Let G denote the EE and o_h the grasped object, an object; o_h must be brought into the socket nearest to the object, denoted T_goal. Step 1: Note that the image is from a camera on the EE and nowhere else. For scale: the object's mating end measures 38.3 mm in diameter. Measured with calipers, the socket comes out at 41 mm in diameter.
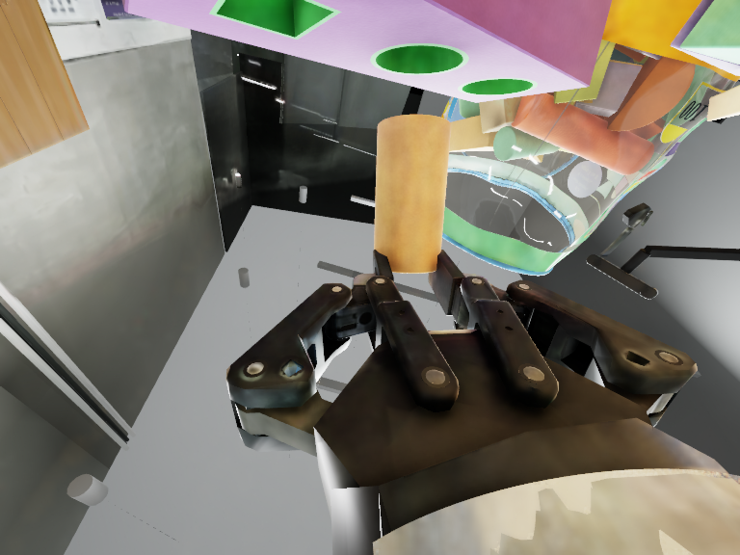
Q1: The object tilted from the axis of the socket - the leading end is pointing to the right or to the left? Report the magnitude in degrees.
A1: left, 2°
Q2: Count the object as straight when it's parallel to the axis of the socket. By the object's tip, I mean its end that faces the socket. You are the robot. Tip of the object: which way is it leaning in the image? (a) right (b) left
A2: b
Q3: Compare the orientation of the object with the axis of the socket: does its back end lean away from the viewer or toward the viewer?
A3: toward
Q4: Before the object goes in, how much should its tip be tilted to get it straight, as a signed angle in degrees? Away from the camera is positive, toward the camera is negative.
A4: -8°
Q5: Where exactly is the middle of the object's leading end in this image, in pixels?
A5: (413, 125)
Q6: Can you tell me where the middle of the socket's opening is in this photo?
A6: (418, 61)
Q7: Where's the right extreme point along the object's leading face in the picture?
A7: (451, 124)
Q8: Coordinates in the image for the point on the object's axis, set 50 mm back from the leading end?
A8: (409, 222)
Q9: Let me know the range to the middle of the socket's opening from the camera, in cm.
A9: 17.3 cm
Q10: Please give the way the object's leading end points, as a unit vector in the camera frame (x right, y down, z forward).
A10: [0.02, -0.97, -0.23]
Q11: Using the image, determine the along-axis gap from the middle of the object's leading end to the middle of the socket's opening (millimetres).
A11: 26.4 mm
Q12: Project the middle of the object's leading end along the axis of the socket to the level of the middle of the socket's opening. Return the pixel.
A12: (418, 64)
